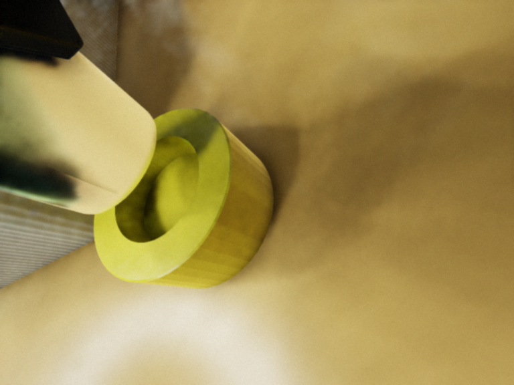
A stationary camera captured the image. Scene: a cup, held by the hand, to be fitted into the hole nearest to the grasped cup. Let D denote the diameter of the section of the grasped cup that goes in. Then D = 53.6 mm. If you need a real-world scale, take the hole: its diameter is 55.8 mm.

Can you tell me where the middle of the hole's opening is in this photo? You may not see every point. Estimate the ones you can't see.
(154, 186)
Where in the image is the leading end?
(120, 163)
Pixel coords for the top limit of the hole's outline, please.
(180, 137)
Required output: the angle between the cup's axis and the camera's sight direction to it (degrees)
64
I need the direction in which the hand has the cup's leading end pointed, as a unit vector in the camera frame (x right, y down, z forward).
[0.50, 0.39, 0.77]
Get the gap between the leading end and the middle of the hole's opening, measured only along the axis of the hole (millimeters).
19
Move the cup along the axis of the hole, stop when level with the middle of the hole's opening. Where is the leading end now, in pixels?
(152, 179)
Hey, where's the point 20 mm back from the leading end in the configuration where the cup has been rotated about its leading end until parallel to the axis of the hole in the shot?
(75, 141)
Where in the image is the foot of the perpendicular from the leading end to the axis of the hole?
(121, 171)
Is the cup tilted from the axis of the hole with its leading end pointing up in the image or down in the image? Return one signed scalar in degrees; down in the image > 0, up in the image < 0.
+2
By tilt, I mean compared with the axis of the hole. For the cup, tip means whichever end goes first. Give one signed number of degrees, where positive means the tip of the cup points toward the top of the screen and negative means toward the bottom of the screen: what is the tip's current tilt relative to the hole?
-2
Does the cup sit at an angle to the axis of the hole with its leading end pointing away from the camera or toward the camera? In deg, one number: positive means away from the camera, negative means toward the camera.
-4
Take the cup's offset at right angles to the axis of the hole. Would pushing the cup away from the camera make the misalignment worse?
Yes
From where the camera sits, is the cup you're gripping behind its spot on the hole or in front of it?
Behind
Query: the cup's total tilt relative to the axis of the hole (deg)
4
